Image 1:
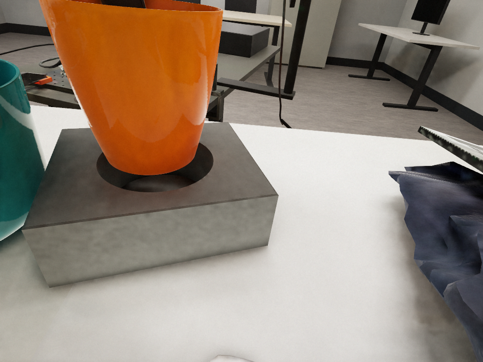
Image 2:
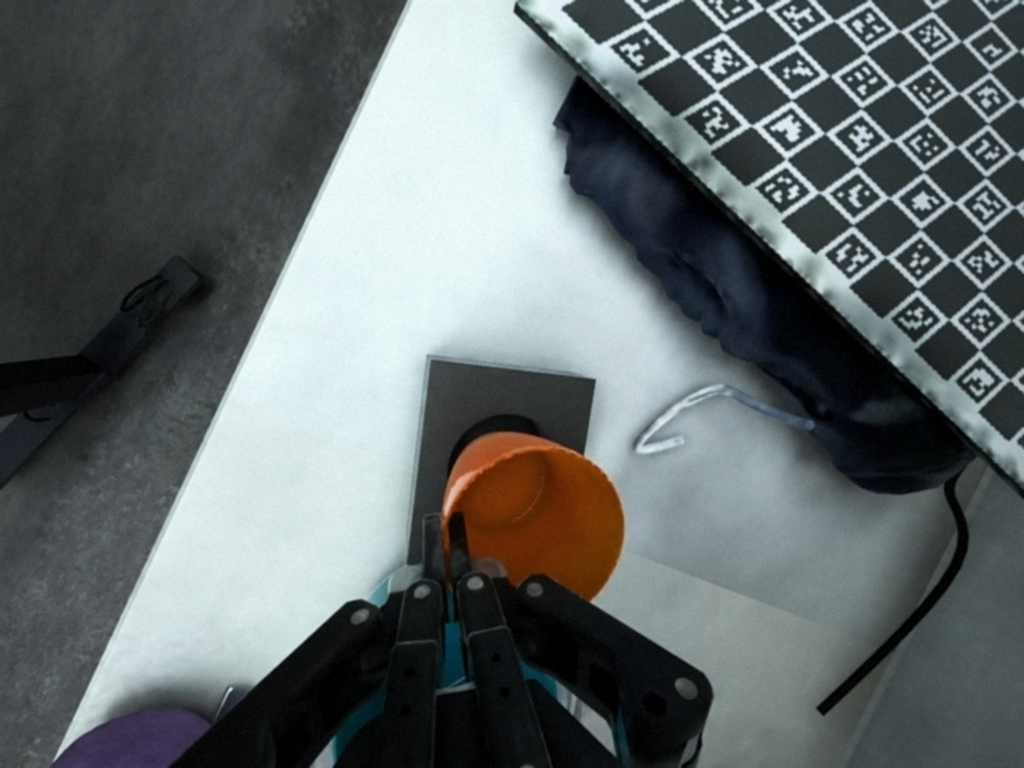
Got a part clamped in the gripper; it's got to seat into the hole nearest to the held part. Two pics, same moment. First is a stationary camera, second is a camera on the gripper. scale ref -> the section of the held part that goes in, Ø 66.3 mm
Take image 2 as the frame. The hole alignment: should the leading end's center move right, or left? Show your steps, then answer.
Leading end at (497, 475), hole at (505, 470)
Gap along the axis ≈ 1.4 mm
Pushed straight in, it lands at (497, 474)
Its miss has a component of 8.2 px left
Scale that way ≈ 1.7 px/mm
Offset = 8.2 / 1.7 = 4.8 mm
So: right
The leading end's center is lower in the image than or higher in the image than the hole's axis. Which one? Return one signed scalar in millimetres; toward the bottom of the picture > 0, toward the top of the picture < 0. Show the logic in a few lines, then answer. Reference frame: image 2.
Leading end at (497, 475), hole at (505, 470)
Gap along the axis ≈ 1.4 mm
Pushed straight in, it lands at (497, 474)
Its miss has a component of 3.0 px toward the bottom of the picture
Scale that way ≈ 1.66 px/mm
Offset = 3.0 / 1.66 = 1.8 mm
So: 1.8
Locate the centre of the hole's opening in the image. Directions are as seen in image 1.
(157, 158)
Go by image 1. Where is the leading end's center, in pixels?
(152, 153)
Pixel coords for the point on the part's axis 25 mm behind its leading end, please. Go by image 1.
(149, 114)
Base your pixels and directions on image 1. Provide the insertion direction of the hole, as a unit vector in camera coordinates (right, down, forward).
[-0.10, 0.82, 0.57]
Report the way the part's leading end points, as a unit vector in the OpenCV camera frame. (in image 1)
[-0.09, 0.82, 0.56]
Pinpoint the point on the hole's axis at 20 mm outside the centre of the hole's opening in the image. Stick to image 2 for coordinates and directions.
(513, 482)
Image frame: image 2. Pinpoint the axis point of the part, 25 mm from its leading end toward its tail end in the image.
(507, 491)
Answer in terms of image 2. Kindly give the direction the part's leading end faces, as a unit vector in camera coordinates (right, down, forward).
[-0.24, -0.14, 0.96]
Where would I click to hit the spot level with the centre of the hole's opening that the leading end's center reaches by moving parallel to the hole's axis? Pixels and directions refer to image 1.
(153, 155)
